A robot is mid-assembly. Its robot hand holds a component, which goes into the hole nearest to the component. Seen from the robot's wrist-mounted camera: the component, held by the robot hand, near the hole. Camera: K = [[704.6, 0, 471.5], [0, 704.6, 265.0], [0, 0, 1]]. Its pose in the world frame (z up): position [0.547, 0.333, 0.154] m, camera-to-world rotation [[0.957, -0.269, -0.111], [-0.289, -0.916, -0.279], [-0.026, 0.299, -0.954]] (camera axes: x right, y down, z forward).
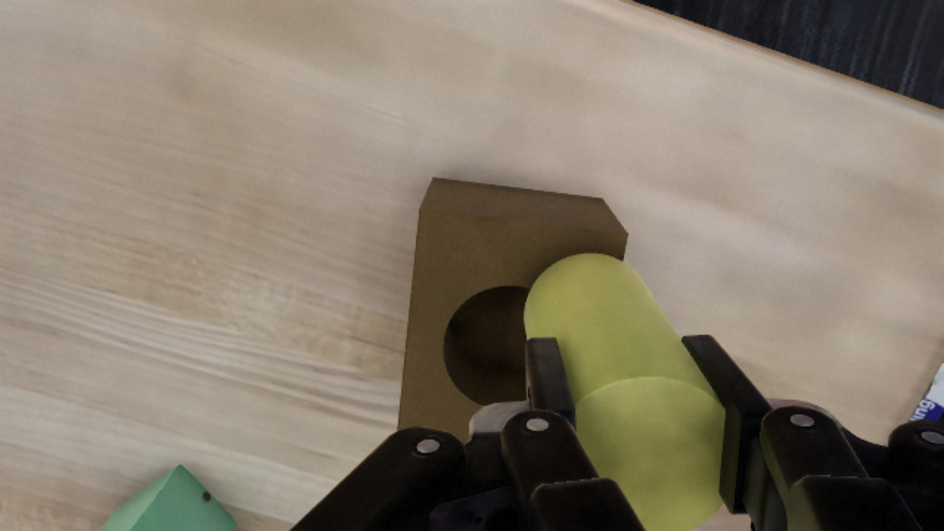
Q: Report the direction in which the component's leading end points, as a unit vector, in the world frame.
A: [0.00, 0.02, -1.00]

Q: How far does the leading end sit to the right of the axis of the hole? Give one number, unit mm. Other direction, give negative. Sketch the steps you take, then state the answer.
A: Leading end at (587, 314), hole at (509, 350)
Gap along the axis ≈ 3.3 mm
Pushed straight in, it lands at (585, 310)
Its miss has a component of 82.0 px to the right
Scale that way ≈ 3.31 px/mm
Offset = 82.0 / 3.31 = 24.8 mm
Answer: 24.8

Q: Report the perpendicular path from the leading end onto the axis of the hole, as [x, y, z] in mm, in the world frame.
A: [-25.4, -6.1, 0.0]

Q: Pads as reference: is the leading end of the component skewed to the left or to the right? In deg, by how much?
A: 0 deg

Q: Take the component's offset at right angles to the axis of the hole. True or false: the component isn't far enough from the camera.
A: True

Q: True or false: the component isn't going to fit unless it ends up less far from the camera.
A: False

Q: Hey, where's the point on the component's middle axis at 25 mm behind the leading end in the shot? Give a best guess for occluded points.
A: (600, 351)

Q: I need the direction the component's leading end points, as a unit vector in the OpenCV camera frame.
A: [0.02, -0.31, 0.95]

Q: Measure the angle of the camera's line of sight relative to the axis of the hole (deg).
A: 24

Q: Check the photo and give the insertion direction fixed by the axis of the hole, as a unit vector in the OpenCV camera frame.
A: [0.03, -0.30, 0.95]

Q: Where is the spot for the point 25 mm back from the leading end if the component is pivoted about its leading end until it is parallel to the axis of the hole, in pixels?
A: (599, 349)
